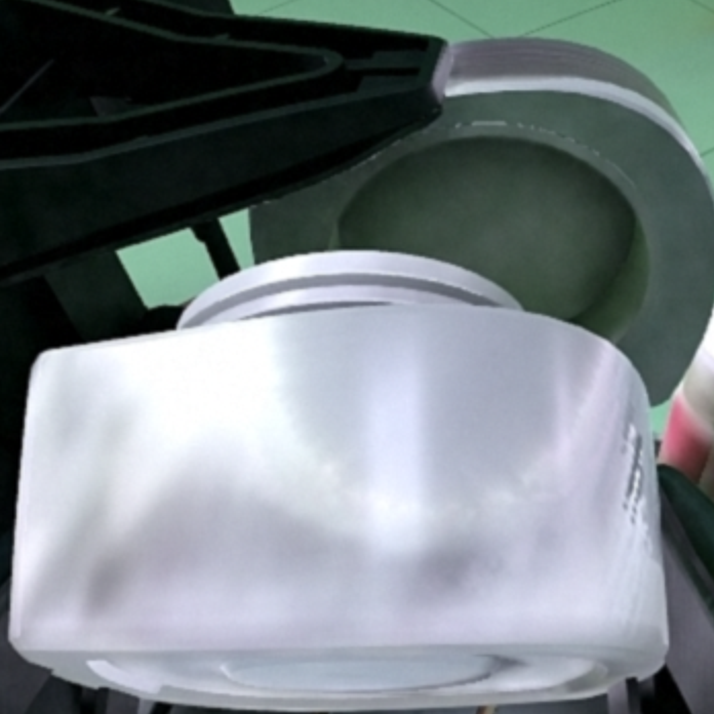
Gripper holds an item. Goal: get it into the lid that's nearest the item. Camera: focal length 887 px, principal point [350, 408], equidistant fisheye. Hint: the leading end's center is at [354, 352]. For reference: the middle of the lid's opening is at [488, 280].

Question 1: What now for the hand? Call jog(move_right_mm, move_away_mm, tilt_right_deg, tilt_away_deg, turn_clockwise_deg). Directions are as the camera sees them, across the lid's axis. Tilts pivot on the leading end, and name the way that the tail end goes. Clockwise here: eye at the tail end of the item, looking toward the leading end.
jog(14.1, 3.4, -5, -20, 0)

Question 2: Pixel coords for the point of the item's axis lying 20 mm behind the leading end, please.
[355, 547]

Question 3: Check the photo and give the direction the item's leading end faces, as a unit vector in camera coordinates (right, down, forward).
[0.00, -0.91, 0.41]

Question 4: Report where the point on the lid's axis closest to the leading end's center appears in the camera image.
[491, 384]

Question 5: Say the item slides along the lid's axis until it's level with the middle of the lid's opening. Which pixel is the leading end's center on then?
[368, 250]
